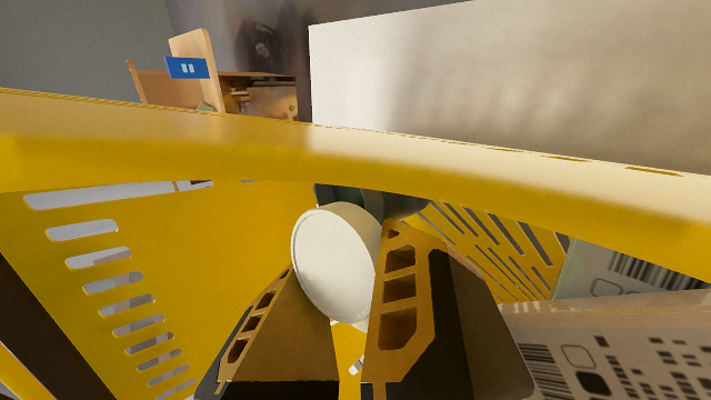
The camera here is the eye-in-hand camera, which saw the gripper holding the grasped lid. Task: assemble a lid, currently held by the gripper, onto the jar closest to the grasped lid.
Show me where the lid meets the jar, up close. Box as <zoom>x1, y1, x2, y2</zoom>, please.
<zoom>200, 80, 520, 400</zoom>
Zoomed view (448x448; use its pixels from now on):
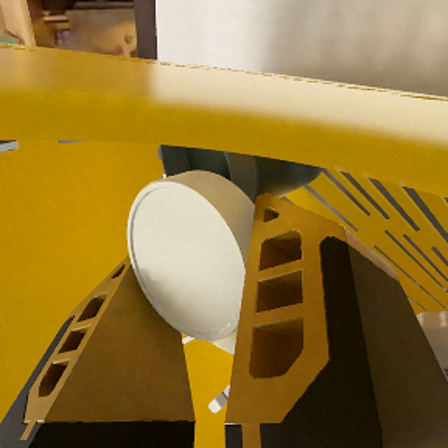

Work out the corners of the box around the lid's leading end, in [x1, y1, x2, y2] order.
[156, 170, 275, 318]

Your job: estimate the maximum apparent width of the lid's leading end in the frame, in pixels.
157 px

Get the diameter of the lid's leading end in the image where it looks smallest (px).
107 px

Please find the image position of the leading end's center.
[208, 245]

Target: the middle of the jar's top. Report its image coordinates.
[192, 168]

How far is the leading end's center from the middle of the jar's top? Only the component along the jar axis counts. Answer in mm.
9.1 mm

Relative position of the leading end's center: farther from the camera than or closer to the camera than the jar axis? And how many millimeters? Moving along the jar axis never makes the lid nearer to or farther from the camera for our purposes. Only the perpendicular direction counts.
closer, 4.1 mm

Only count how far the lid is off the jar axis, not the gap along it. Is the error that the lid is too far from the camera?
No

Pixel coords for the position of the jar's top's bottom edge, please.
[217, 226]

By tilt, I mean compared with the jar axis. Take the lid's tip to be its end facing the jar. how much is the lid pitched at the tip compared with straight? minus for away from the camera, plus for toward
-15°

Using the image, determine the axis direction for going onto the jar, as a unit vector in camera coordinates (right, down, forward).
[0.77, -0.29, 0.57]

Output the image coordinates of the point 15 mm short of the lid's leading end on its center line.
[178, 261]

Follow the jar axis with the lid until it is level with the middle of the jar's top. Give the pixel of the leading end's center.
[227, 234]
